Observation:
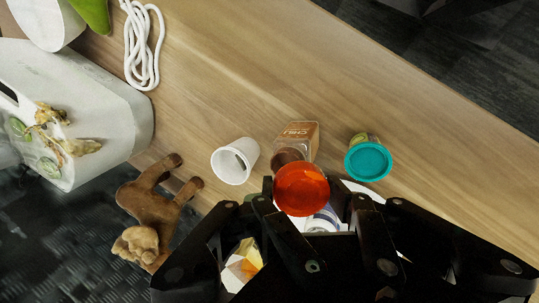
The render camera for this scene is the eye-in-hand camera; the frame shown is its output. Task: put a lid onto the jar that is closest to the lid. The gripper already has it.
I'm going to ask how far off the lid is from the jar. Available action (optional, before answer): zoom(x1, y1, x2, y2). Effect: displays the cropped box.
zoom(270, 90, 430, 250)
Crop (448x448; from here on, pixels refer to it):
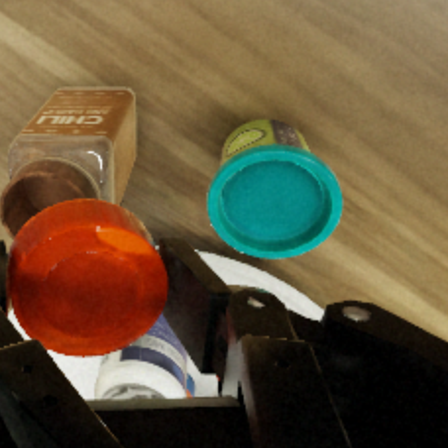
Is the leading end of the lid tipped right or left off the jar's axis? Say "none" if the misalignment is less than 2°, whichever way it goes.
left
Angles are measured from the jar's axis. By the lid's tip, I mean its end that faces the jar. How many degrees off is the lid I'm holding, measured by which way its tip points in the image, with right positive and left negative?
-19°
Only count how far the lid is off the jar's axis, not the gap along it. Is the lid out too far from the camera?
No
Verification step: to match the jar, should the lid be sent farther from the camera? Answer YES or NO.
YES
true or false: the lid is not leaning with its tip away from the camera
false
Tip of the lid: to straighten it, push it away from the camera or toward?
Toward
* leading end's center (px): (80, 265)
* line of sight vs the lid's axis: 33°
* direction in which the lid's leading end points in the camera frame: [-0.04, -0.38, 0.92]
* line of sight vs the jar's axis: 33°
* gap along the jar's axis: 4.2 cm
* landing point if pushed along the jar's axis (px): (104, 201)
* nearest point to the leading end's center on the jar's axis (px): (10, 279)
